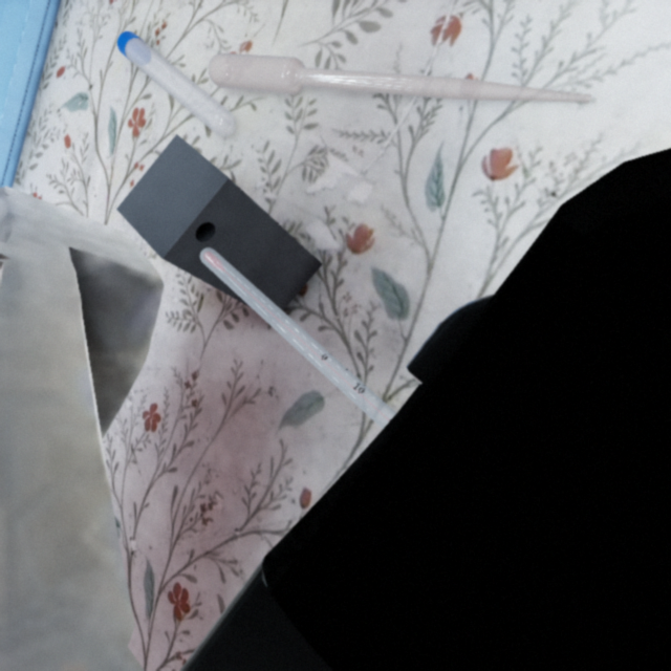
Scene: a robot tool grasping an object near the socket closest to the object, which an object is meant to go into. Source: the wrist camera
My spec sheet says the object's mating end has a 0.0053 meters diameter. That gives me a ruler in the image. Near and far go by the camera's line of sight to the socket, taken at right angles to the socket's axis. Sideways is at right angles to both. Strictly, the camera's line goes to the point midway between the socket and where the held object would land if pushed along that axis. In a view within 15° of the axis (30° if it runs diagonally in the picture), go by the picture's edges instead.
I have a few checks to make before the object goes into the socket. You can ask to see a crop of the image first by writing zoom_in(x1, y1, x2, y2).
zoom_in(130, 200, 260, 330)
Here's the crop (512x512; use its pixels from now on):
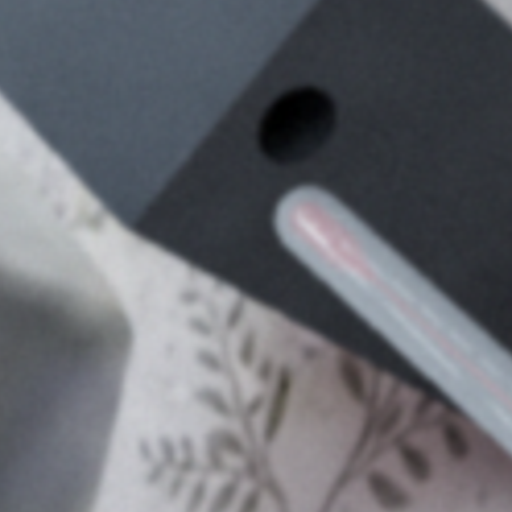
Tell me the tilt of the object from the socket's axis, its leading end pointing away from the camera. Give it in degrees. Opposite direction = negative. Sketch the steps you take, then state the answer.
If it were straight, the object would be seen about 46° from end-on
It's seen about 50° from end-on
Its tail end leans 50 - 46 = 4° farther from the camera, so its leading end points closer to the camera
So: -4
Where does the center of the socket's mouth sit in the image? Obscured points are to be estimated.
[297, 126]
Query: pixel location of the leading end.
[290, 203]
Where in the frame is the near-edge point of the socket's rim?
[274, 102]
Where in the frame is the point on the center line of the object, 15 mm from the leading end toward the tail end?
[409, 311]
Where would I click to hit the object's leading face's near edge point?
[275, 189]
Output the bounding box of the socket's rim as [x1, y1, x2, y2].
[258, 86, 335, 164]
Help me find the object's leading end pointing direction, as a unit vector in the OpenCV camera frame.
[-0.70, -0.60, 0.39]
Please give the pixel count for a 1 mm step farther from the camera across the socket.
9.6
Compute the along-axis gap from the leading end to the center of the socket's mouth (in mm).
3.4
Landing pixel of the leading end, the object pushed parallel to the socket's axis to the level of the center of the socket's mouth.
[266, 179]
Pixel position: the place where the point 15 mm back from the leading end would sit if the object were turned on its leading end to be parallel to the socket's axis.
[398, 311]
